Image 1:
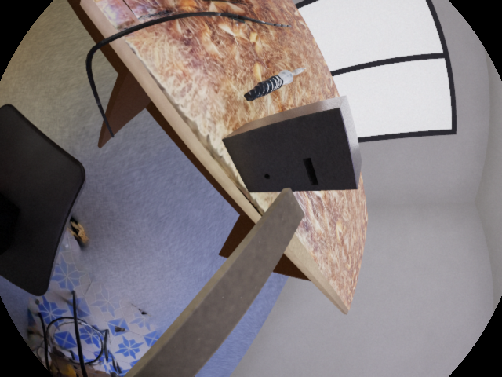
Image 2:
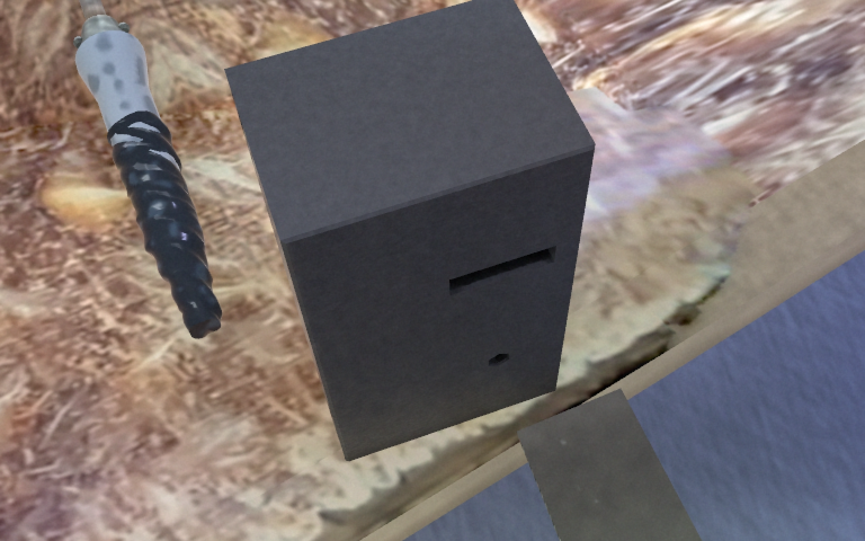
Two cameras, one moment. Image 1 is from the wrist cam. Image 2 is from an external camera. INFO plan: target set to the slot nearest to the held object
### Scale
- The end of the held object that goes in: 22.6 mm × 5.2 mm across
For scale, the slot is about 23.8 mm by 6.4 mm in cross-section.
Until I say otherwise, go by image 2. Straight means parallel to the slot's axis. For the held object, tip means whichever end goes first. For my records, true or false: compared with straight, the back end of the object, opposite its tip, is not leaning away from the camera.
False
